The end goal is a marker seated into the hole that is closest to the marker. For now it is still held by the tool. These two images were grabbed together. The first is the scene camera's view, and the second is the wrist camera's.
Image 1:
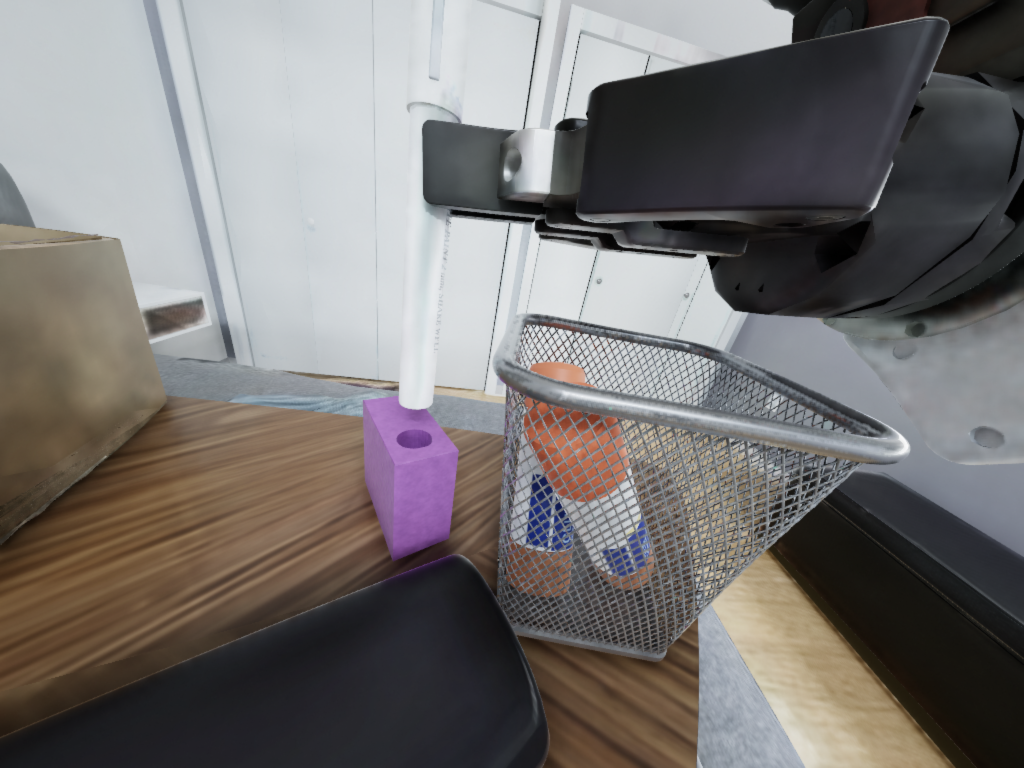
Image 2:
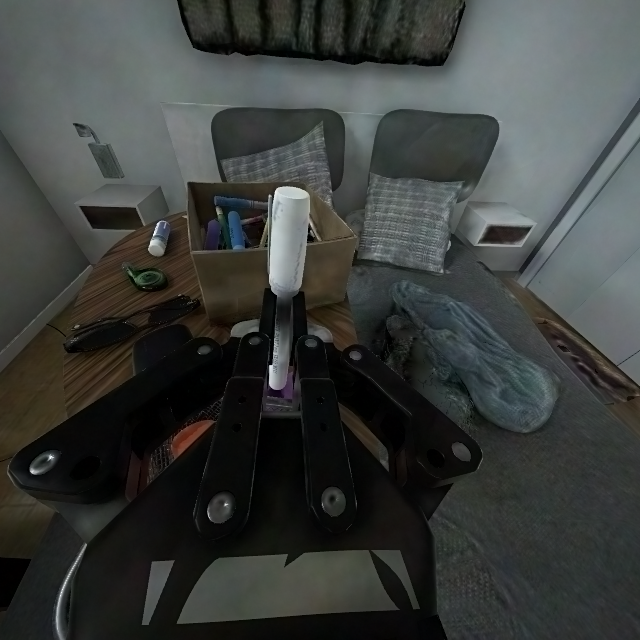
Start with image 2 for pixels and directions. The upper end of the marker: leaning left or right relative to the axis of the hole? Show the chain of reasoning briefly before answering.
Lower end at [277, 382]
50 mm back along its center line: [280, 342]
If it were straight, that would be at [276, 342]
The difference has a component of 4.2 px right
At about 1.52 px/mm, that's 4.2 / 1.52 = 2.8 mm
Its upper end leans asin(2.8 / 50) = 3° that way, so its lower end points left
Answer: Right

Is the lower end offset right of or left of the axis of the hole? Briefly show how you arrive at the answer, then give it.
Lower end at [277, 382], hole at [276, 394]
Gap along the axis ≈ 16.5 mm
Pushed straight in, it lands at [277, 393]
Its miss has a component of 1.9 px right
Scale that way ≈ 1.2 px/mm
Offset = 1.9 / 1.2 = 1.6 mm
Answer: Right

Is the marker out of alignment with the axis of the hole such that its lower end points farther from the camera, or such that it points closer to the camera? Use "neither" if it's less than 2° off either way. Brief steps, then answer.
Lower end at [277, 382]
50 mm back along its center line: [280, 342]
If it were straight, that would be at [276, 342]
The difference has a component of 0.7 px closer to the camera
At about 1.14 px/mm, that's 0.7 / 1.14 = 0.6 mm
Its upper end leans asin(0.6 / 50) = 1° that way, so its lower end points farther from the camera
Answer: neither
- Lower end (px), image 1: [415, 403]
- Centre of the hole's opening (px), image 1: [415, 438]
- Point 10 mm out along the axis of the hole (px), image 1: [415, 418]
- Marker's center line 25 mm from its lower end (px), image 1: [419, 345]
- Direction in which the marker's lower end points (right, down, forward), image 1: [-0.16, 0.93, 0.33]
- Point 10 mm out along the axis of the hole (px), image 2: [275, 387]
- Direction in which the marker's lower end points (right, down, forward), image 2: [-0.16, 0.71, 0.69]
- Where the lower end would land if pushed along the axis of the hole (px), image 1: [414, 436]

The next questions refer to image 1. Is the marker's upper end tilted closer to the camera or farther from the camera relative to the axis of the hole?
Farther
